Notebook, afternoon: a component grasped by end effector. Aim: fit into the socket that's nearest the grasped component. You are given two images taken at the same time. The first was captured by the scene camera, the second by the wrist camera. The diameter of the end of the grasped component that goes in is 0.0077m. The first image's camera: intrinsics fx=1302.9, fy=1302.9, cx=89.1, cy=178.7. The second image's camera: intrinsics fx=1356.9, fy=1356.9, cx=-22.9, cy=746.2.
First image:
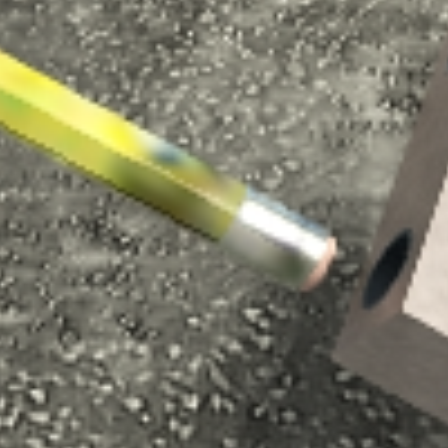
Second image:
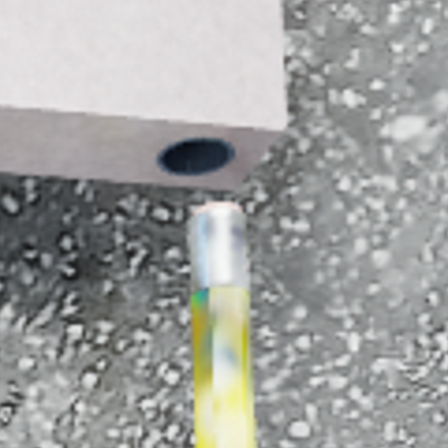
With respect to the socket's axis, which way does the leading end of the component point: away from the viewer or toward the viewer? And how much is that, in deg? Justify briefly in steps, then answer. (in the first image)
If it were straight, the component would be seen about 76° from end-on
It's seen about 77° from end-on
Its tail end leans 77 - 76 = 1° away from the viewer, so its leading end points toward the viewer
Final answer: 1° toward

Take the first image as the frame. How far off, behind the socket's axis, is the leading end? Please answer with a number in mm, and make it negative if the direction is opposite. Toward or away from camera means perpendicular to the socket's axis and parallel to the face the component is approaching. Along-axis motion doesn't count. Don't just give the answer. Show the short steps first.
The first image: leading end at [324, 264], socket at [387, 269]
The second image: leading end at [214, 210], socket at [195, 157]
Let g be the gap along the axis, d the offset away from the first image's camera, and s the offset downward in the first image
s ≈ 2.8 mm
In the first image it looks 6.0 mm out along the axis: 0.96 g + 0.28 d = 6.0
In the second image it looks 2.1 mm across the axis (right is positive): -0.82 d + 0.58 s = 2.1
Solving: g = 6.4 mm, d = -0.6 mm
Final answer: -0.6

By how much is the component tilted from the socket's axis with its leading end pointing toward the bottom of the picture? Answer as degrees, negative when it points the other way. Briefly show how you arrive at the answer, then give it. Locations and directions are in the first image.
Leading end at [324, 264]
30 mm back along its center line: [79, 131]
If it were straight, that would be at [80, 129]
The difference has a component of 2.1 px toward the bottom of the picture
At about 9.37 px/mm, that's 2.1 / 9.37 = 0.2 mm
Its tail end leans asin(0.2 / 30) = 0° that way
Final answer: 0
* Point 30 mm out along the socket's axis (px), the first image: [145, 135]
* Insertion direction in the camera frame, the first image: [0.88, 0.48, 0.05]
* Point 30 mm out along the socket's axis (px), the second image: [204, 383]
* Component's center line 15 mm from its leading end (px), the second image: [218, 323]
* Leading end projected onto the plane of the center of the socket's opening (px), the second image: [212, 162]
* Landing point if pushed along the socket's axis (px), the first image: [375, 292]
